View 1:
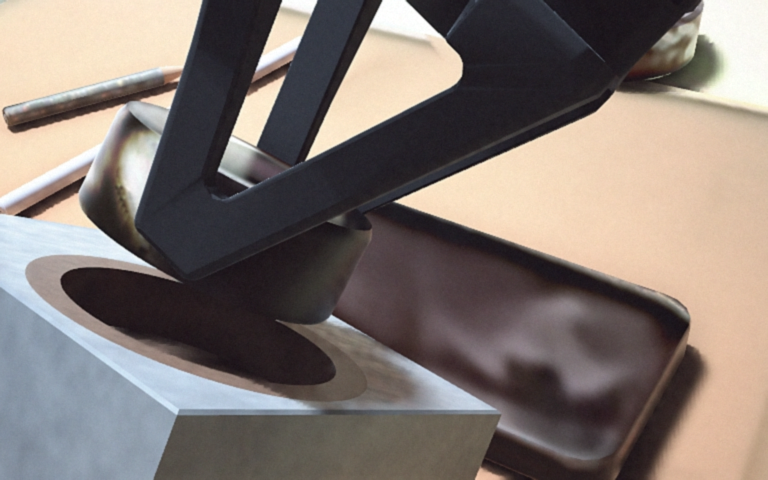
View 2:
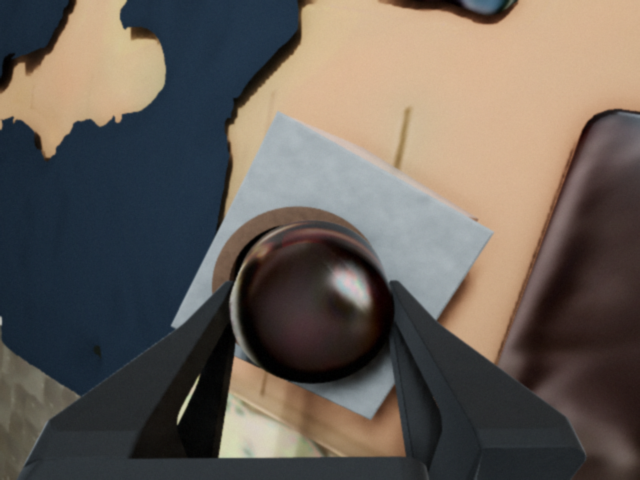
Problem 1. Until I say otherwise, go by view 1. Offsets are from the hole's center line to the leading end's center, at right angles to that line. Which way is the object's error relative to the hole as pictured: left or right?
Left

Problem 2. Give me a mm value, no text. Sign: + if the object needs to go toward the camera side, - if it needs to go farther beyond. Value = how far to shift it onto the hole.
6.8

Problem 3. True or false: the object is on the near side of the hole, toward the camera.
False

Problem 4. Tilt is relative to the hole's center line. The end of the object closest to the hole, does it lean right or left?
It leans left.

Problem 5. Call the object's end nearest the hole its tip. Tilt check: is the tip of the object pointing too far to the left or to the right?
left

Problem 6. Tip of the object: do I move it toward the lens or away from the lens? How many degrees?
Toward the lens, 2°

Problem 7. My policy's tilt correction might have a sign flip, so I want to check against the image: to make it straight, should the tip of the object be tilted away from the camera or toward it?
The tip should be tilted toward the camera.
